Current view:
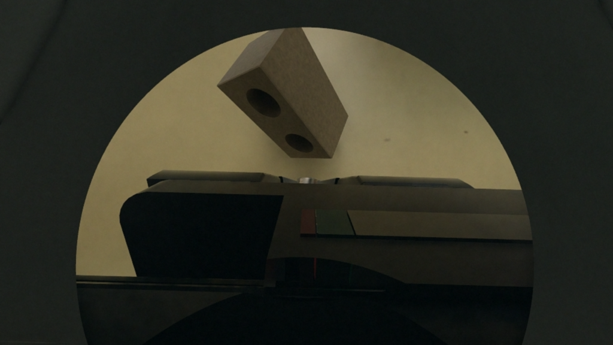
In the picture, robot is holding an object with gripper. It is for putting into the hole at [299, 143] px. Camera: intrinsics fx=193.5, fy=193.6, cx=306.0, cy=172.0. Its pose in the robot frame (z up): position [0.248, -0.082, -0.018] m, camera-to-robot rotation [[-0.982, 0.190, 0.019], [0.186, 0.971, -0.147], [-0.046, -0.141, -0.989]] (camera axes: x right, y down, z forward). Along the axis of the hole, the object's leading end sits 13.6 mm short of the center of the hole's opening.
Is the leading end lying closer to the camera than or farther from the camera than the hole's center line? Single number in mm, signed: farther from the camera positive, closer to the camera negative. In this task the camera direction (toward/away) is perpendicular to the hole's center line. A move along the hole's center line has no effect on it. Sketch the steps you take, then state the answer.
Leading end at [307, 178], hole at [299, 143]
Gap along the axis ≈ 13.6 mm
Pushed straight in, it lands at [315, 159]
Its miss has a component of 7.4 px farther from the camera
Scale that way ≈ 0.78 px/mm
Offset = 7.4 / 0.78 = 9.5 mm
Answer: 9.5
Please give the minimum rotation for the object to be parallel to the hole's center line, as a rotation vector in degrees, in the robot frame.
[14, -2, -20]
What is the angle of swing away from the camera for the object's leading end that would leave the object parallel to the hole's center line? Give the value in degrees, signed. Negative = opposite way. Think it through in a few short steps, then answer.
Leading end at [307, 178]
10 mm back along its center line: [307, 196]
If it were straight, that would be at [301, 194]
The difference has a component of 0.8 px farther from the camera
At about 0.47 px/mm, that's 0.8 / 0.47 = 1.7 mm
Its back end leans asin(1.7 / 10) = 10° that way, so its leading end points closer to the camera
Answer: 10
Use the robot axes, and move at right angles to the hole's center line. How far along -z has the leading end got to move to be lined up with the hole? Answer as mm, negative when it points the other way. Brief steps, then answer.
Move right ≈ -12.5 mm, along [-0.82, 0.56, -0.14]
Move farther from the camera ≈ -9.5 mm, along [0.25, 0.14, -0.96]
z: -12.5 × -0.14 + -9.5 × -0.96 = 10.9 mm
Answer: -10.9
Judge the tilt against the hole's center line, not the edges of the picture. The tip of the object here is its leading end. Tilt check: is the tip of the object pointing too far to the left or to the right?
left
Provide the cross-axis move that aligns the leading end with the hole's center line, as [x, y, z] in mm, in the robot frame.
[7.8, -8.3, 10.8]
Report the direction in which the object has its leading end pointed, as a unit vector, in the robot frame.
[-0.21, -0.98, -0.02]
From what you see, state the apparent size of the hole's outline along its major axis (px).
31 px
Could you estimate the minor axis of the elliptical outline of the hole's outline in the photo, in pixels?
14 px
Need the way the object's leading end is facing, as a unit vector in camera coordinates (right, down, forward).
[0.02, -0.99, 0.16]
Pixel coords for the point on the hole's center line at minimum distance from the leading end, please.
[289, 164]
